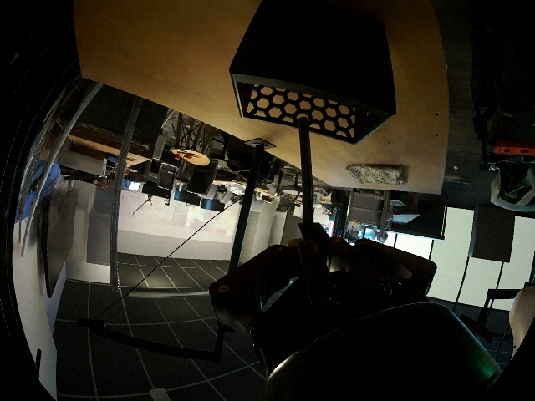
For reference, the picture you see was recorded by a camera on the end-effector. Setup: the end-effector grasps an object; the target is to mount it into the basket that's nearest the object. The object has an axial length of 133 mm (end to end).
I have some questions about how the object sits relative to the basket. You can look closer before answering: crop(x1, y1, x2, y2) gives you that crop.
crop(120, 0, 440, 320)
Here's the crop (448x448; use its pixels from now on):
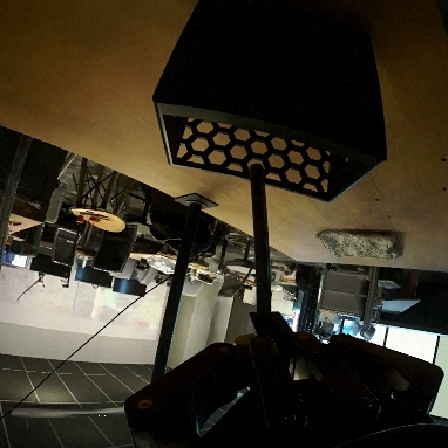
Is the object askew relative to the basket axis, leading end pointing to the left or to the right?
Left
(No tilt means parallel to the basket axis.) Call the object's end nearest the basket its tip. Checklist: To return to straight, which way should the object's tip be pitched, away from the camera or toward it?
The tip should be pitched 4° away from the camera.
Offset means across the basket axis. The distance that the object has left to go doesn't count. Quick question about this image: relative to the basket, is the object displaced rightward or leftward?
It's displaced leftward.
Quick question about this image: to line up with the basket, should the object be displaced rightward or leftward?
It should be displaced rightward.
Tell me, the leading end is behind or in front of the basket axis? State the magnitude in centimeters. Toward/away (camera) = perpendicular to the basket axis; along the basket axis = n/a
Behind, 0.33 cm
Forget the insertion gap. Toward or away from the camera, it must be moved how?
Toward the camera
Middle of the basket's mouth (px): (261, 160)
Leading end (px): (256, 165)
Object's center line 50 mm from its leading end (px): (261, 239)
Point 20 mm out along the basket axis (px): (256, 187)
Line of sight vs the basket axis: 60 degrees
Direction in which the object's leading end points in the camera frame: [-0.03, -1.00, 0.02]
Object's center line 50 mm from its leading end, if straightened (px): (242, 236)
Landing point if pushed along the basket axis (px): (256, 162)
